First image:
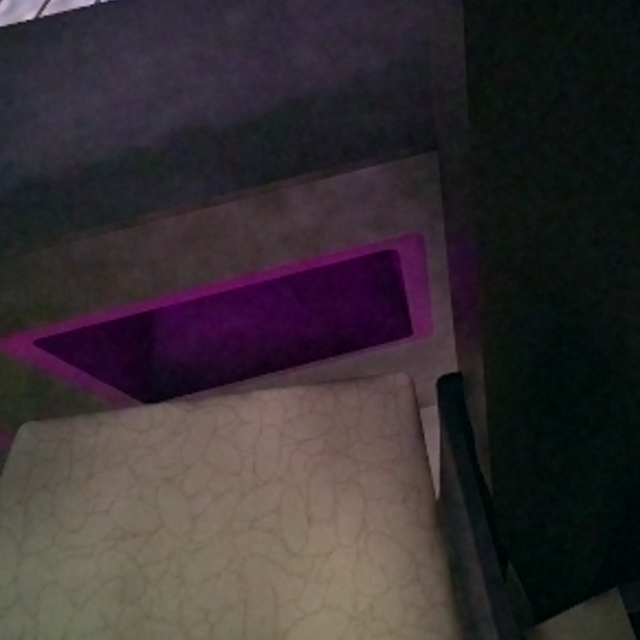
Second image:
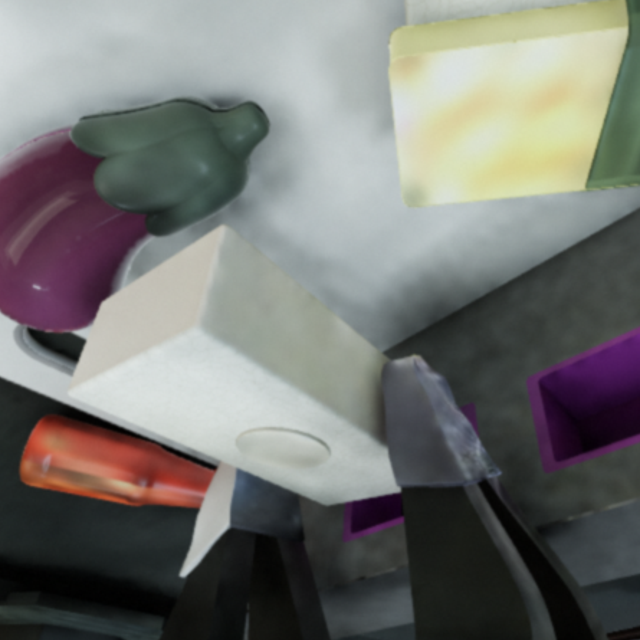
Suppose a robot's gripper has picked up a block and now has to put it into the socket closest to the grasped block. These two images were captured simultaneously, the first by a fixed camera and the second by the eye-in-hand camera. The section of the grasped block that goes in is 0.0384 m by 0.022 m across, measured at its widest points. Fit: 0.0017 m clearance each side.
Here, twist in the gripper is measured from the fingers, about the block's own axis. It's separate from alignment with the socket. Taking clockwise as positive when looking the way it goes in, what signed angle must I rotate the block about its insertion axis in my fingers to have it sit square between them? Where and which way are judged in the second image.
-7°
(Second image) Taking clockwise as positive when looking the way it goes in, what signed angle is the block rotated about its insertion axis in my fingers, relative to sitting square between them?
7°
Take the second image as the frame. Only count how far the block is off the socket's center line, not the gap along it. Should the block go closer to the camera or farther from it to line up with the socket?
Farther
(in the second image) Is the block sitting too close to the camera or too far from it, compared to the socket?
Too close
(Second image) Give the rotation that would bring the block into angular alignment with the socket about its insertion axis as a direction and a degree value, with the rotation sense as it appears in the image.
anticlockwise 7 deg
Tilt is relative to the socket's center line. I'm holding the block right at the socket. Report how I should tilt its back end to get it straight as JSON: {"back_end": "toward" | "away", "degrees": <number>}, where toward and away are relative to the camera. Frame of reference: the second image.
{"back_end": "away", "degrees": 7}
